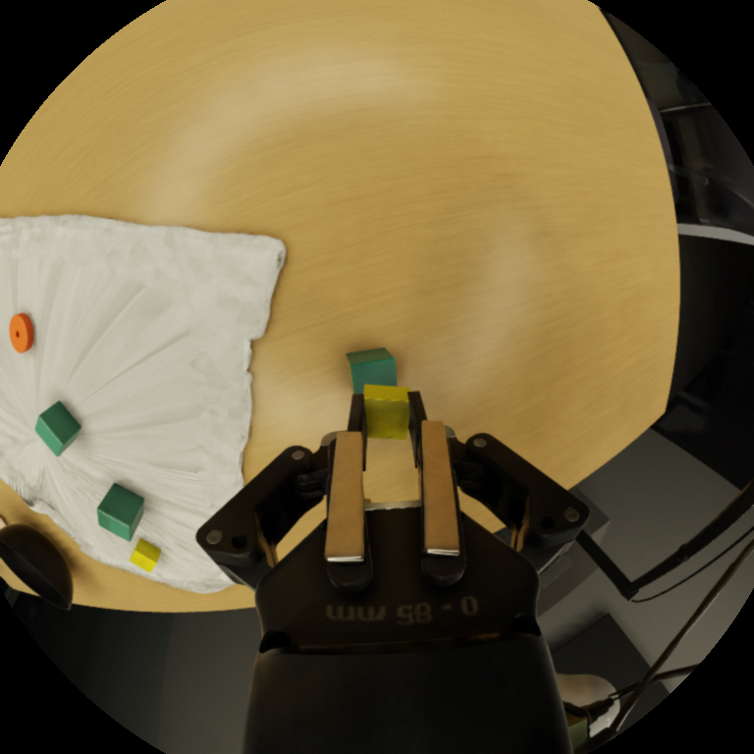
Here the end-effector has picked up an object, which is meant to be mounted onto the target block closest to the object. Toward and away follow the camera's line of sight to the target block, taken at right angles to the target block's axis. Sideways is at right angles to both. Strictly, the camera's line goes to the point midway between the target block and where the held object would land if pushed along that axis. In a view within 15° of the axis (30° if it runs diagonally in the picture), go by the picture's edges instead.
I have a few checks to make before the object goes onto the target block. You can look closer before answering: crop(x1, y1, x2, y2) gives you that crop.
crop(330, 320, 440, 430)
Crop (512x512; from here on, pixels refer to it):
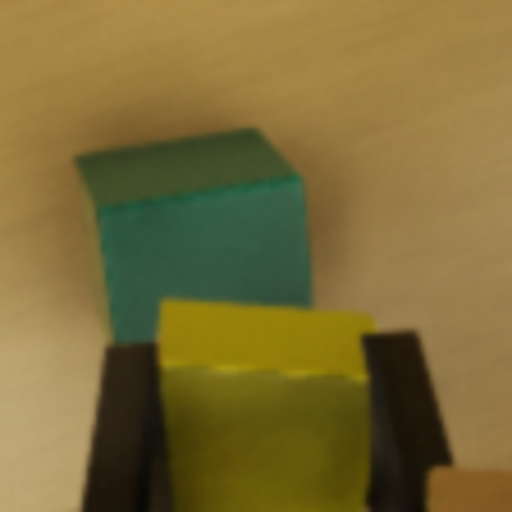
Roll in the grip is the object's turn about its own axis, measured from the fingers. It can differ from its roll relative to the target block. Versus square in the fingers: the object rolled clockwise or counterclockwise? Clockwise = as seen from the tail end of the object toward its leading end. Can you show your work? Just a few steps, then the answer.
Across its leading end, its midline runs from (153, 388) to (358, 402)
Square in the fingers, that would run from (153, 403) to (359, 387)
So it's rolled about 10° clockwise
Answer: clockwise
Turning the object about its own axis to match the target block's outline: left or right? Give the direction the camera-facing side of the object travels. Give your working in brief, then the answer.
Across its leading end, its midline runs from (153, 388) to (358, 402)
Matched to the target block, that would run from (153, 404) to (359, 386)
So it's rolled about 10° right
Answer: left
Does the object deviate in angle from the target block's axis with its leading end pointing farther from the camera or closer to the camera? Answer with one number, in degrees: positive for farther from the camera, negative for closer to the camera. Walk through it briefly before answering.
Leading end at (256, 395)
10 mm back along its center line: (260, 442)
If it were straight, that would be at (276, 432)
The difference has a component of 2.2 px farther from the camera
At about 7.29 px/mm, that's 2.2 / 7.29 = 0.3 mm
Its tail end leans asin(0.3 / 10) = 2° that way, so its leading end points closer to the camera
Answer: -2
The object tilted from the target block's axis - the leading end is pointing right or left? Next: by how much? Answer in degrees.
13 degrees right
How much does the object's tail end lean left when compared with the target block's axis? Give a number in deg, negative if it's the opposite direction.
13
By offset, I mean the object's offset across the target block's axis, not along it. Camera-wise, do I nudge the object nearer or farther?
nearer
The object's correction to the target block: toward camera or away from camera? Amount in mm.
Toward camera, 4.0 mm.
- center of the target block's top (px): (211, 284)
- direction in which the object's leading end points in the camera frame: [-0.03, -0.47, 0.88]
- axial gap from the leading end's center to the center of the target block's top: 26.8 mm
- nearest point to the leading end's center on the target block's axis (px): (256, 363)
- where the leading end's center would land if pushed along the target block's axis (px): (211, 313)
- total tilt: 13 degrees
